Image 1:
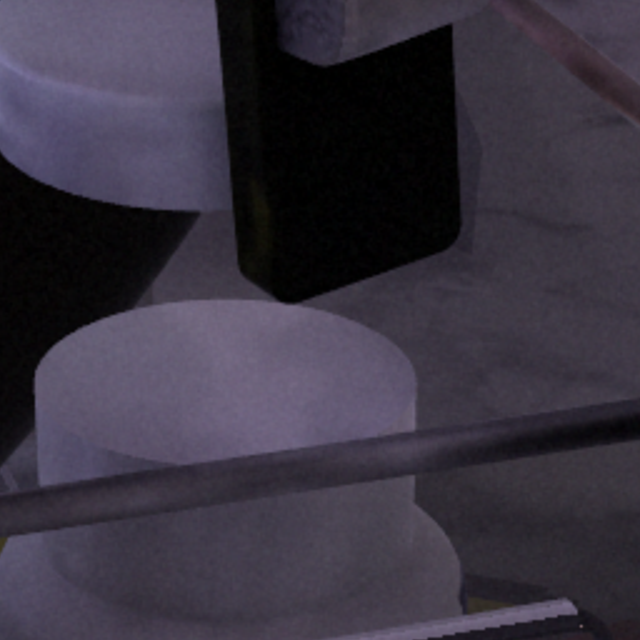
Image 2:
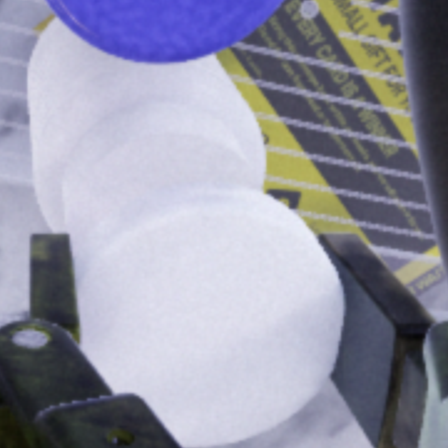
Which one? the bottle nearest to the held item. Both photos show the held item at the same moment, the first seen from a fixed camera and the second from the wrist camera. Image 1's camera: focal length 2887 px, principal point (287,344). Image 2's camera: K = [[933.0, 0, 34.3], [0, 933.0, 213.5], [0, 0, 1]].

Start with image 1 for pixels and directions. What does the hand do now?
It's lined up and straight, so guide it straight on.
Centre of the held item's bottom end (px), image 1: (220,117)
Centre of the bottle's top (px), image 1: (225,377)
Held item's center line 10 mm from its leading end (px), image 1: (217,25)
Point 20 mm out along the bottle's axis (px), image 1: (224,203)
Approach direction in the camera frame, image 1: [0.00, 0.90, 0.43]
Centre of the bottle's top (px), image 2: (166,225)
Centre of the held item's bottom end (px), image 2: (194,302)
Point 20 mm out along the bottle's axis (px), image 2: (184,276)
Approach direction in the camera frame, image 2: [-0.03, -0.46, 0.89]
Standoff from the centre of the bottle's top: 29.6 mm
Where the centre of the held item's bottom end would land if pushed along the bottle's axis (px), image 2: (167,223)
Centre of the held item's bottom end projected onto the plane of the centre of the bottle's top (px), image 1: (221,378)
